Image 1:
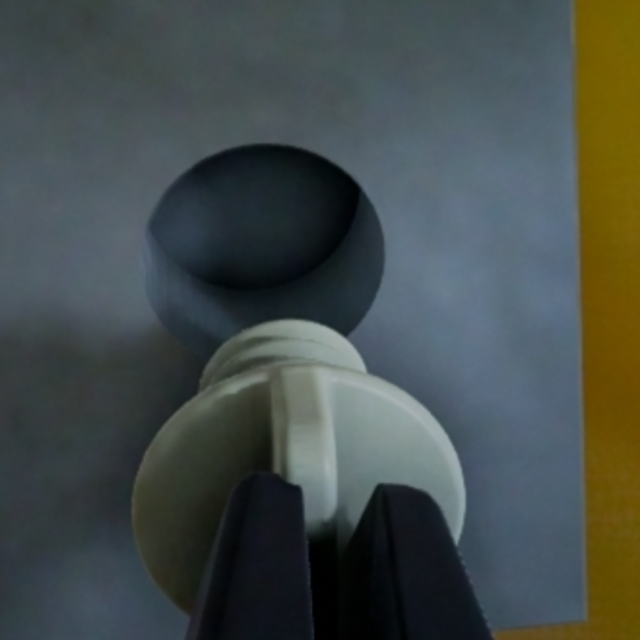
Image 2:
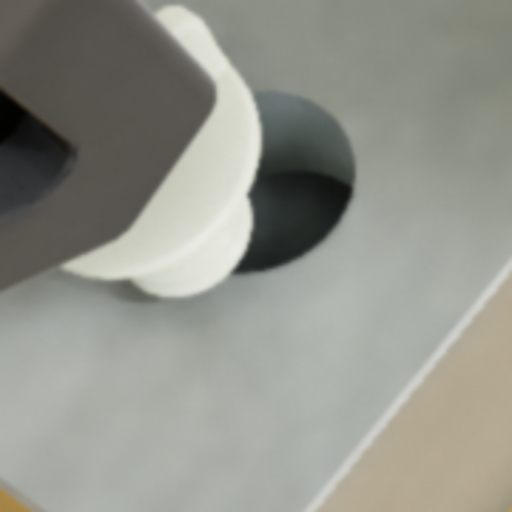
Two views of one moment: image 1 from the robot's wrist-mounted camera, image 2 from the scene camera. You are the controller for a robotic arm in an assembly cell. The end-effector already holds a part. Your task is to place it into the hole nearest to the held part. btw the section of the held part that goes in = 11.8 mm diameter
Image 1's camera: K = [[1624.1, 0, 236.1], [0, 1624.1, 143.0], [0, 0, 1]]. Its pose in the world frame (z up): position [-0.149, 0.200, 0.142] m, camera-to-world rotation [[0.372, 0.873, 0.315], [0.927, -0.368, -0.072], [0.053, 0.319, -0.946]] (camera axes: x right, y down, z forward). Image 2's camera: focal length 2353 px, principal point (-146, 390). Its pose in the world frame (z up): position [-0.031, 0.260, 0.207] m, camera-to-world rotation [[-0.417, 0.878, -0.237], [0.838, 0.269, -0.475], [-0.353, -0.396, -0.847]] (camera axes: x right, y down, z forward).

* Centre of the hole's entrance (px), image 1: (263, 259)
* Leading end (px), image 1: (284, 382)
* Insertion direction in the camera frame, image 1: [-0.05, -0.32, 0.95]
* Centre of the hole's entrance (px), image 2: (251, 180)
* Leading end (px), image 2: (187, 236)
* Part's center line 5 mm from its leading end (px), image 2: (169, 211)
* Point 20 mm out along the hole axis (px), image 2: (195, 56)
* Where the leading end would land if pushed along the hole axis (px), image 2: (197, 255)
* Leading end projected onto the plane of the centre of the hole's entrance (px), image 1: (280, 360)
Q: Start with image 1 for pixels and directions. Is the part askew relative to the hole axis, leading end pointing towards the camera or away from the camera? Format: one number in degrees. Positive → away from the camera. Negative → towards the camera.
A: -4
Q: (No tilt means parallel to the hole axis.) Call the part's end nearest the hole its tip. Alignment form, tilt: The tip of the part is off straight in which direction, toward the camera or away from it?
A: The tip is off straight by 4° toward the camera.
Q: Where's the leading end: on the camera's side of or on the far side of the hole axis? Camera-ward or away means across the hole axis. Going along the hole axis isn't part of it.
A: Far side
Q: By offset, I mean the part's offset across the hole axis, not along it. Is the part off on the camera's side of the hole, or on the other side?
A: the other side
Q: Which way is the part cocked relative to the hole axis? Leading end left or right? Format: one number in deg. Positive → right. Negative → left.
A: 1
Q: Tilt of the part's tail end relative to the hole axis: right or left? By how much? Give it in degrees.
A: 1° left
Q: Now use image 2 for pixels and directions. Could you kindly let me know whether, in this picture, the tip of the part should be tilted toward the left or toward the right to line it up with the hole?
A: The tip should be tilted toward the left.
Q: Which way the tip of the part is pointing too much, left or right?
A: It points too much to the right.
